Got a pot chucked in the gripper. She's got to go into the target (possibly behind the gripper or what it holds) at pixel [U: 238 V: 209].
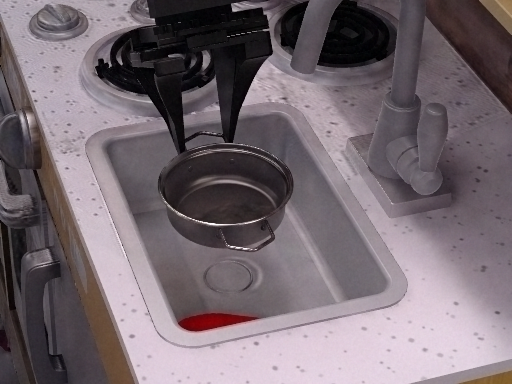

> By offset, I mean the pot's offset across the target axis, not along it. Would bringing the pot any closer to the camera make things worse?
Yes

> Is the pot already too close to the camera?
Yes

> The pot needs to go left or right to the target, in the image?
Right

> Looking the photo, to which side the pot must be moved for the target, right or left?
Right
